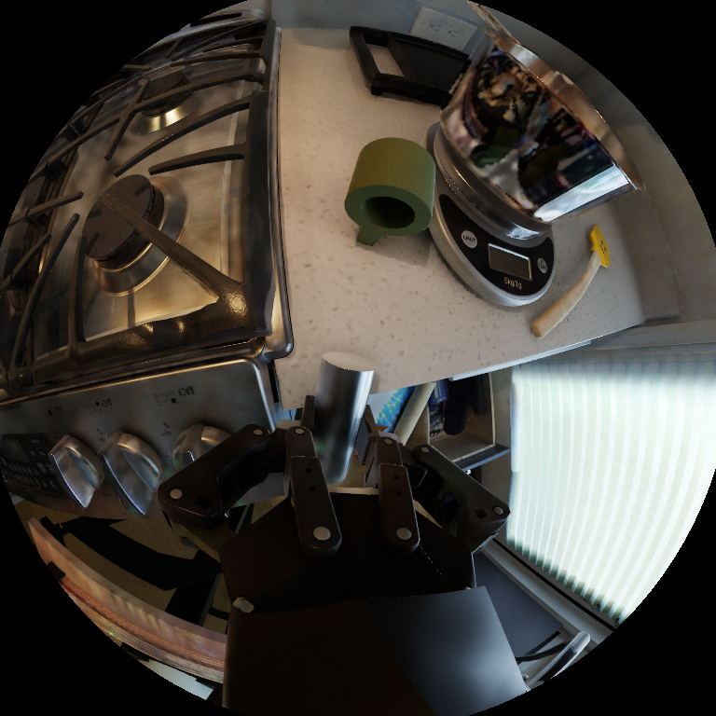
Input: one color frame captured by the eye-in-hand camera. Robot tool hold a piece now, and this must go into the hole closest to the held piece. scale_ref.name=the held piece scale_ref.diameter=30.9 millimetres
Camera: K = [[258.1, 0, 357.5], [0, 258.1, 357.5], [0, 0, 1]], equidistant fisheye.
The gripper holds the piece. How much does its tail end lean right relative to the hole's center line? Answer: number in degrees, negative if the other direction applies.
-2
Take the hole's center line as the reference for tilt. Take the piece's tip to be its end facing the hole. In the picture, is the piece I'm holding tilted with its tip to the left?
No
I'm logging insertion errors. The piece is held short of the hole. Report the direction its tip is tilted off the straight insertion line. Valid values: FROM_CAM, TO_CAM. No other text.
TO_CAM
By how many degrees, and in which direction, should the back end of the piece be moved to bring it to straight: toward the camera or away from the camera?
19°, toward the camera
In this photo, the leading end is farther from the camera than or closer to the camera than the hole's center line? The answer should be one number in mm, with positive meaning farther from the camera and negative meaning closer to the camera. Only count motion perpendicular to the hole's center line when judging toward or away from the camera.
14.6
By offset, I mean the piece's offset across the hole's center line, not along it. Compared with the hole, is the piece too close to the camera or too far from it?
Too far
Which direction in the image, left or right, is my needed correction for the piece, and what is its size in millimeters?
Right, 5.2 mm
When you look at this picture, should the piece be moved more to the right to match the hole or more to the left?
right
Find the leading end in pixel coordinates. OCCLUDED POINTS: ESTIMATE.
(349, 360)
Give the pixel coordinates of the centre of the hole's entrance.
(387, 213)
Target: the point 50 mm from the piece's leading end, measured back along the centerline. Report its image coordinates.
(332, 434)
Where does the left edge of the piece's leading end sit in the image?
(322, 354)
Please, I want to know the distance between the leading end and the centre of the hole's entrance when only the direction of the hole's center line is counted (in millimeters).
88.3 mm
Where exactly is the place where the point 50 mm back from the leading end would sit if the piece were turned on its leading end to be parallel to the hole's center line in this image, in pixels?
(333, 446)
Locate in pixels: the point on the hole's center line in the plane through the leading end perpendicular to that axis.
(359, 361)
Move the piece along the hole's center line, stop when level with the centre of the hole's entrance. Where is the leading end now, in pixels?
(376, 224)
